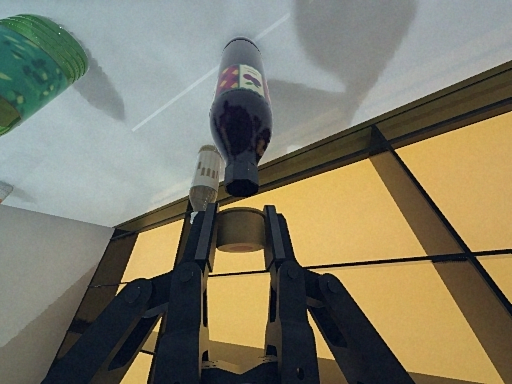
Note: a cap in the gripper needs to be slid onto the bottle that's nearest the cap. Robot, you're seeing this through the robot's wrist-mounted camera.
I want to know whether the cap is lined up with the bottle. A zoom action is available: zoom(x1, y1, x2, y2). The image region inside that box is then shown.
zoom(170, 170, 280, 280)
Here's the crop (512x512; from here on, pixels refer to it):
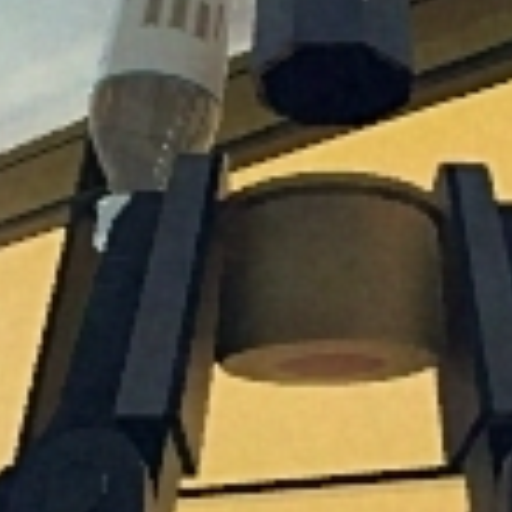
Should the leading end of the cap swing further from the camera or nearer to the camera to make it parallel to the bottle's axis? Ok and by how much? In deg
0°
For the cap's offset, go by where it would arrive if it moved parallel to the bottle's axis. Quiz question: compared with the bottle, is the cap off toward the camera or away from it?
Away from it
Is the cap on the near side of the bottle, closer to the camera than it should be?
No
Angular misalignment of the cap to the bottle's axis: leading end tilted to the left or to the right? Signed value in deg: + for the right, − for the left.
0
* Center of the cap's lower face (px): (332, 221)
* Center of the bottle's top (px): (333, 89)
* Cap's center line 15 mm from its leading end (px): (331, 326)
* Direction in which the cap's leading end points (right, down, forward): [-0.04, -0.85, 0.53]
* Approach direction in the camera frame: [-0.04, -0.85, 0.53]
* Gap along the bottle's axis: 20.4 mm
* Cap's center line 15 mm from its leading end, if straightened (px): (331, 326)
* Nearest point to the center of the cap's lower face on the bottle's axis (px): (332, 211)
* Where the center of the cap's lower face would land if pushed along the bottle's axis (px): (334, 101)
